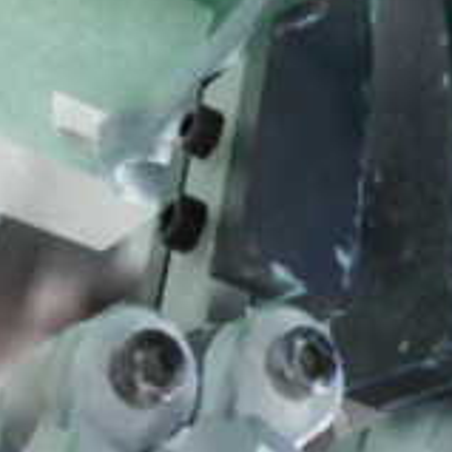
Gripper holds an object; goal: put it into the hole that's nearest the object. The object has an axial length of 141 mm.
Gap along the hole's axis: 13.5 mm
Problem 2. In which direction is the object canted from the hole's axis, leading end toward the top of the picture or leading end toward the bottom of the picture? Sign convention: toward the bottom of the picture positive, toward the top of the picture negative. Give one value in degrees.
10.4
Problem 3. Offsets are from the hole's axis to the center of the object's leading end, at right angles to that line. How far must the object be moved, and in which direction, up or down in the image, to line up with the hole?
14.8 mm up
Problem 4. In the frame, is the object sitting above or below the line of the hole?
Below
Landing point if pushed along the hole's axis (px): [100, 209]
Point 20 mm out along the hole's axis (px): [138, 94]
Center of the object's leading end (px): [128, 188]
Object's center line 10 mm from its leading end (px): [154, 160]
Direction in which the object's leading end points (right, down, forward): [-0.46, 0.60, 0.65]
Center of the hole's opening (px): [98, 132]
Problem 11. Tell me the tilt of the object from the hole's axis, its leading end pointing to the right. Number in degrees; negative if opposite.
-4.2
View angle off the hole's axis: 28.5°
